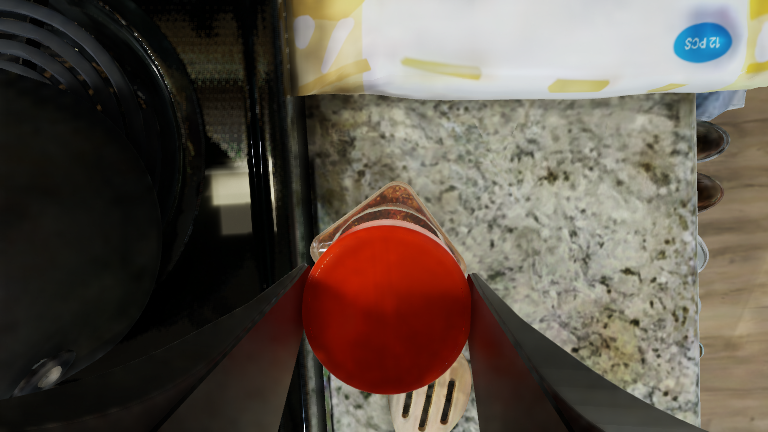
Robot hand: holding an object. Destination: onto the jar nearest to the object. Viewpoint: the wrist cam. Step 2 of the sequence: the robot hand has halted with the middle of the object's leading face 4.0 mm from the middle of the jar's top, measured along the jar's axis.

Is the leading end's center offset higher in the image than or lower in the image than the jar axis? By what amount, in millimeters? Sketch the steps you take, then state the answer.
Leading end at (387, 295), jar at (388, 275)
Gap along the axis ≈ 4.0 mm
Pushed straight on, it lands at (387, 292)
Its miss has a component of 17.2 px down in the image
Scale that way ≈ 2.57 px/mm
Offset = 17.2 / 2.57 = 6.7 mm
Answer: lower, 6.7 mm
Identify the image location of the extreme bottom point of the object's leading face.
(387, 370)
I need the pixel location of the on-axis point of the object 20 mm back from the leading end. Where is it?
(386, 310)
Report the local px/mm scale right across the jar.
2.6
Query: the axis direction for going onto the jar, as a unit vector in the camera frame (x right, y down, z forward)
[0.02, -0.05, 1.00]
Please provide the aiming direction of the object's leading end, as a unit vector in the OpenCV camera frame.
[0.03, -0.05, 1.00]
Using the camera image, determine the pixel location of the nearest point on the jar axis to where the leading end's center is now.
(388, 277)
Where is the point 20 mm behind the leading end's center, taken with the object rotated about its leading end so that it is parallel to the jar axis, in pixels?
(387, 310)
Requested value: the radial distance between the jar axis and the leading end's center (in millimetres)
6.7 mm
